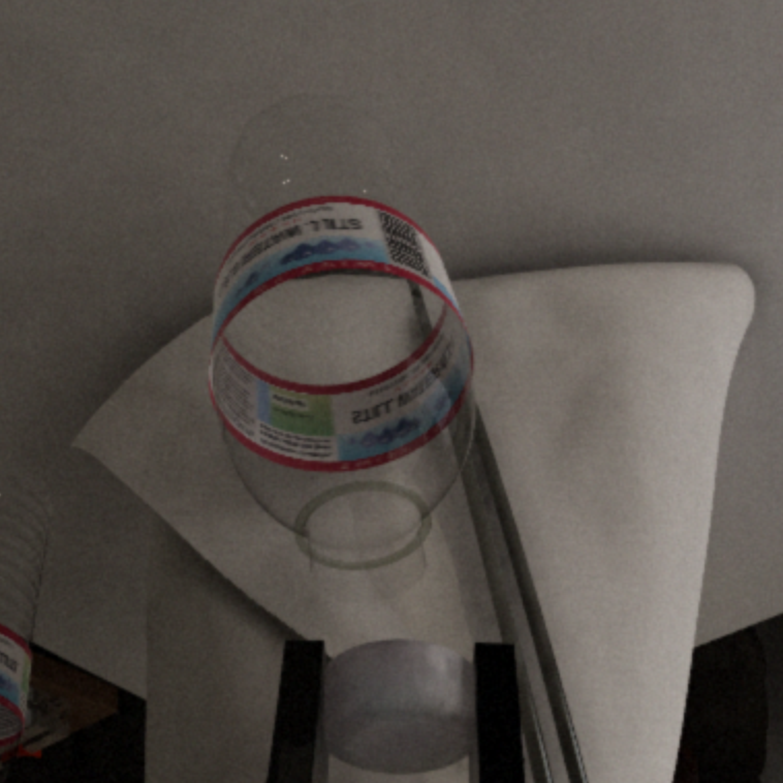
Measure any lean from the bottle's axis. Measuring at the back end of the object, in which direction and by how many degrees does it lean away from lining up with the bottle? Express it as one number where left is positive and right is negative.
+8°

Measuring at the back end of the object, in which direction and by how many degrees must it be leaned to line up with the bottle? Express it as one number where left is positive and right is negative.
-8°

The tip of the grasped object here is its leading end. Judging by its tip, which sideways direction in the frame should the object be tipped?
Left

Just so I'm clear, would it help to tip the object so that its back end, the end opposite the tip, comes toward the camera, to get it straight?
No

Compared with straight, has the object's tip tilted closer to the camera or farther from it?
Farther from the camera.

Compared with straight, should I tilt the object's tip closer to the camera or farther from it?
Closer to the camera.

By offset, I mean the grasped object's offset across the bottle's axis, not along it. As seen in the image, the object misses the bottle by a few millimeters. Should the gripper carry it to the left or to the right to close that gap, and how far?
To the left, 2.6 mm
